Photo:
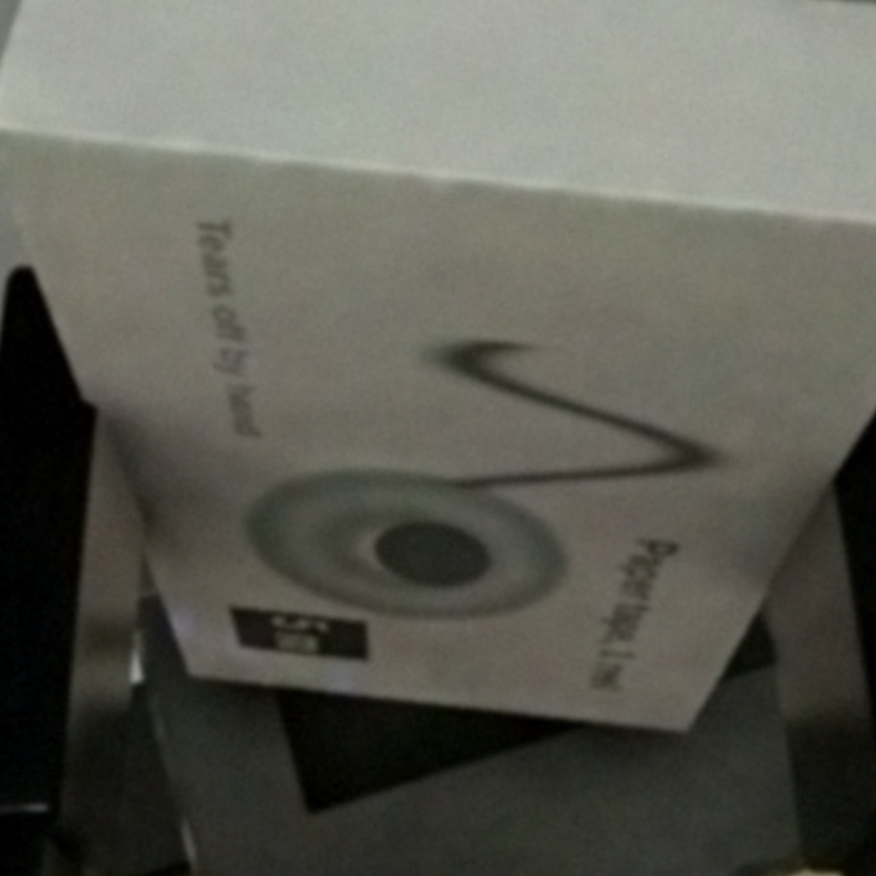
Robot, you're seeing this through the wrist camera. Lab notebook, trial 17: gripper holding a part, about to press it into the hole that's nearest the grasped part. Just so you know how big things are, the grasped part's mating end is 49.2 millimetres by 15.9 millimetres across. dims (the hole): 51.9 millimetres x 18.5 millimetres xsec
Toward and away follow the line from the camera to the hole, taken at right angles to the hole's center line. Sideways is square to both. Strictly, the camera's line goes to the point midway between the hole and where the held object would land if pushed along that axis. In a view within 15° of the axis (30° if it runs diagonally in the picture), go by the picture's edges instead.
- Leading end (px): [445, 626]
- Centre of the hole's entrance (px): [522, 649]
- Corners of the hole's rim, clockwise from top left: [257, 636], [711, 502], [782, 662], [308, 816]
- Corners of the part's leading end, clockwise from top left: [217, 526], [690, 577], [688, 733], [189, 677]
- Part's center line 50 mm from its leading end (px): [466, 414]
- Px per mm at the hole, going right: 9.7
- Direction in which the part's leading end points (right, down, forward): [-0.02, 0.52, 0.85]
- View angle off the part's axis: 18°
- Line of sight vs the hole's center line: 19°
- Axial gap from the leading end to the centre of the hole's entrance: 6 mm
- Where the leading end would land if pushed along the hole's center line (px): [439, 644]
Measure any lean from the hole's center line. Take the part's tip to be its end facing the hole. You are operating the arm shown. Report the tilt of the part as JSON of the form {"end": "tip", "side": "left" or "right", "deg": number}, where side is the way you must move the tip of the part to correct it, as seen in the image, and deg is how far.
{"end": "tip", "side": "left", "deg": 4}
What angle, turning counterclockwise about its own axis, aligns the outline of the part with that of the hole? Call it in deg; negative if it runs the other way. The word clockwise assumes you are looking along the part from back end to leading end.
24
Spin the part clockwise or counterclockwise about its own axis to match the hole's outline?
Counterclockwise
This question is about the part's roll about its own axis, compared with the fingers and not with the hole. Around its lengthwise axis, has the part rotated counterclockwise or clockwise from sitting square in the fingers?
Clockwise
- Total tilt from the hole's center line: 4°
